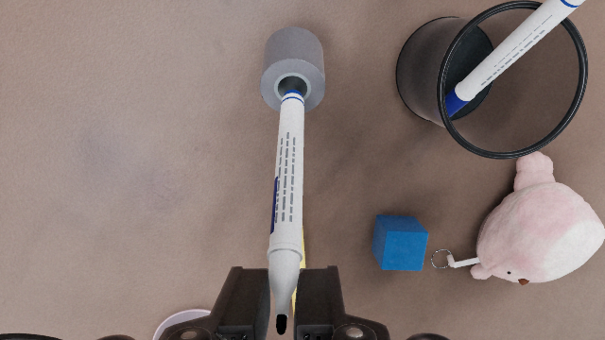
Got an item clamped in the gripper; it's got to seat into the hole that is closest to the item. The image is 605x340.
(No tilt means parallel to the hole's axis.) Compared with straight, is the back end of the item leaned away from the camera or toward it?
Away from the camera
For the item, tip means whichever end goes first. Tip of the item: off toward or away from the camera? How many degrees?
Toward, 3°
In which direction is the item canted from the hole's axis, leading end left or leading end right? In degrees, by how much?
1° right
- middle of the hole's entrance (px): (292, 88)
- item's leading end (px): (293, 96)
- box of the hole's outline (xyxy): [277, 75, 307, 100]
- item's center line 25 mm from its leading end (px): (291, 125)
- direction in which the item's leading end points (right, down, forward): [0.02, -0.74, 0.67]
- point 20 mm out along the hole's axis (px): (292, 108)
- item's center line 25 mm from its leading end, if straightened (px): (292, 123)
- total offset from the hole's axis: 0.4 mm
